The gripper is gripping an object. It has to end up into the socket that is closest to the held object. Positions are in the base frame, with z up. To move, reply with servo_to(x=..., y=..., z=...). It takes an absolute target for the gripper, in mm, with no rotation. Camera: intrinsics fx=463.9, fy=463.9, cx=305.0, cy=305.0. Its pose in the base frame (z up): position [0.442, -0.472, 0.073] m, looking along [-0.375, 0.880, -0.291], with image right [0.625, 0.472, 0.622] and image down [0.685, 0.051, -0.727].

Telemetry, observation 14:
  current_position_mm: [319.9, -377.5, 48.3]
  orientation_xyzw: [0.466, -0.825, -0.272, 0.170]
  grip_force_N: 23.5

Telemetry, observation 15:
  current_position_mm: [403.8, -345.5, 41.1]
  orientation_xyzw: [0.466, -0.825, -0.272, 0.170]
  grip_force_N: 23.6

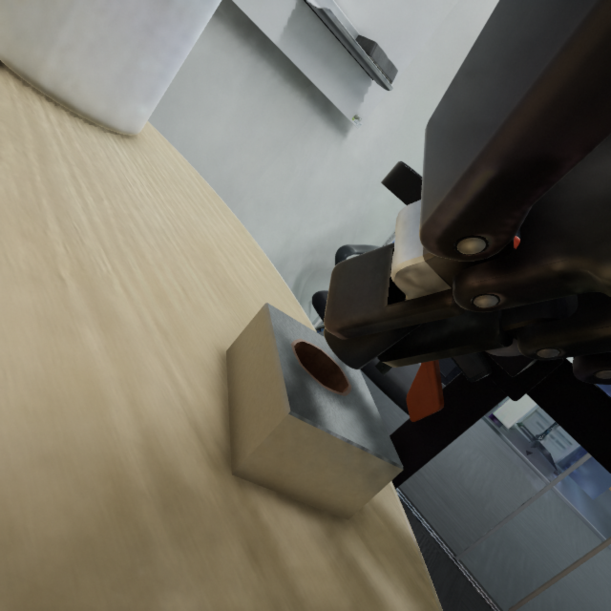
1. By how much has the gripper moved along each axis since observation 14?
[83.9, 32.0, -7.2]
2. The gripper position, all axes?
[403.8, -345.5, 41.1]
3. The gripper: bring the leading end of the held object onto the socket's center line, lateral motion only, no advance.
servo_to(x=403.0, y=-345.9, z=41.1)
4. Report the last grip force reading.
23.6 N
